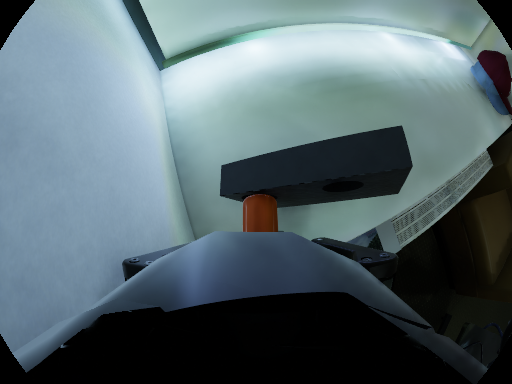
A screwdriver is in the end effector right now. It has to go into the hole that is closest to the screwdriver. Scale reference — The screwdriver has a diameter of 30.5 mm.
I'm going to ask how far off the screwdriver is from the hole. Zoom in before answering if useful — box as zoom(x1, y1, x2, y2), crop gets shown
zoom(210, 150, 310, 250)
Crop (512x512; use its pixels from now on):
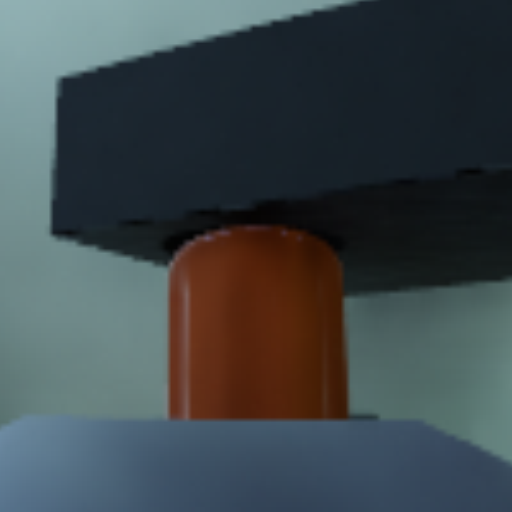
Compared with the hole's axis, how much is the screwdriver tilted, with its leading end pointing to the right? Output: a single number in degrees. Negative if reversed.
-1
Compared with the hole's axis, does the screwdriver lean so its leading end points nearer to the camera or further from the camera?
Further
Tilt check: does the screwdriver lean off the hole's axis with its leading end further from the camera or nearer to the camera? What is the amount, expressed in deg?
Further, 11°
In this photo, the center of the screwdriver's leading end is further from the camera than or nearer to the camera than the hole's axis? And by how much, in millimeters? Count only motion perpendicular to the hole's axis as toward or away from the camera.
Unclear from this view: somewhere between 25.0 mm nearer and 5.0 mm nearer. I'd look again from closer, or from another side.
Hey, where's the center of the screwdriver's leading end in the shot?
(254, 252)
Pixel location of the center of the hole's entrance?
(253, 246)
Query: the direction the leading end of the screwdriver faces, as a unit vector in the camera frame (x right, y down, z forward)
[-0.01, -0.91, 0.42]
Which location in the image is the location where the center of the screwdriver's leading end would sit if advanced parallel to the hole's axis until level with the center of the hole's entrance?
(254, 233)
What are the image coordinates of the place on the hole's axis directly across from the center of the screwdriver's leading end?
(253, 264)
